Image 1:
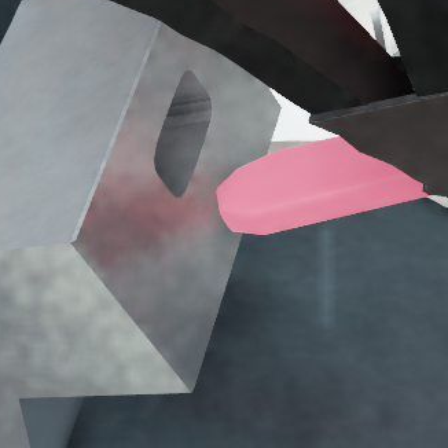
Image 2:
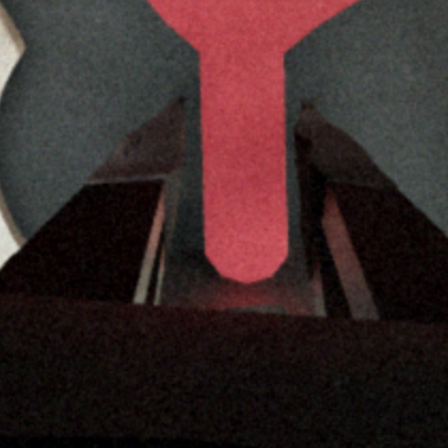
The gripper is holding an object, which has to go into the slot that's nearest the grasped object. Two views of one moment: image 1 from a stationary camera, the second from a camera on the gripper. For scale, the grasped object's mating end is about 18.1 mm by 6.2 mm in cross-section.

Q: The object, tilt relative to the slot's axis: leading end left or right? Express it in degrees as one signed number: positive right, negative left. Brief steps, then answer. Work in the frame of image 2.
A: Leading end at (244, 271)
50 mm back along its center line: (253, 117)
If it were straight, that would be at (249, 103)
The difference has a component of 4.7 px right
At about 5.45 px/mm, that's 4.7 / 5.45 = 0.9 mm
Its back end leans asin(0.9 / 50) = 1° that way, so its leading end points left
So: -1

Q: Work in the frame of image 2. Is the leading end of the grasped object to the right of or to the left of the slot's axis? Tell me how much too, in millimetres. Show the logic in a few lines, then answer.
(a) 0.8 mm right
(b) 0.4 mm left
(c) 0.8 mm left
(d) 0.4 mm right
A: Leading end at (244, 271), slot at (239, 327)
Gap along the axis ≈ 1.6 mm
Pushed straight in, it lands at (244, 276)
Its miss has a component of 3.7 px right
Scale that way ≈ 4.51 px/mm
Offset = 3.7 / 4.51 = 0.8 mm
So: a

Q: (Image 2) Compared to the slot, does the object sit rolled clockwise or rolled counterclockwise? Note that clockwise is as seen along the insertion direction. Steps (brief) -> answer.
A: Across its leading end, its midline runs from (223, 270) to (264, 272)
Matched to the slot, that would run from (223, 273) to (264, 270)
So it's rolled about 9° clockwise
So: clockwise

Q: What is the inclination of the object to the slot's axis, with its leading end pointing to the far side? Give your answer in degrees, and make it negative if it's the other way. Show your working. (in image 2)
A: Leading end at (244, 271)
50 mm back along its center line: (253, 117)
If it were straight, that would be at (249, 103)
The difference has a component of 13.4 px to the near side
At about 3.59 px/mm, that's 13.4 / 3.59 = 3.7 mm
Its back end leans asin(3.7 / 50) = 4° that way, so its leading end points to the far side
So: 4

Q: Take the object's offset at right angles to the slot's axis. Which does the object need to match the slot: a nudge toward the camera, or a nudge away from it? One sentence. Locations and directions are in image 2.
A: It needs a nudge toward the camera.

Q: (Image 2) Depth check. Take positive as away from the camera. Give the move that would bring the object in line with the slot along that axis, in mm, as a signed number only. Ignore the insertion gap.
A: -14.3
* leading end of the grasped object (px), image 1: (226, 199)
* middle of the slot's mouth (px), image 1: (183, 133)
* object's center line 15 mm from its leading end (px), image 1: (304, 185)
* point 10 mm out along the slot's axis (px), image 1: (236, 124)
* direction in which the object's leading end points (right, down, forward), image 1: [-0.70, 0.19, 0.69]
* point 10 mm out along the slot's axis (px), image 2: (239, 300)
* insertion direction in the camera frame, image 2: [-0.08, 0.63, 0.77]
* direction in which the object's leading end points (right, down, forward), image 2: [-0.10, 0.57, 0.82]
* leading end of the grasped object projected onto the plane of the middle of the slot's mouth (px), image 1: (218, 200)

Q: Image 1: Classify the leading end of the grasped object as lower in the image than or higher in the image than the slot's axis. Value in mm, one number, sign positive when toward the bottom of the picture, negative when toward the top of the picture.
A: 12.0
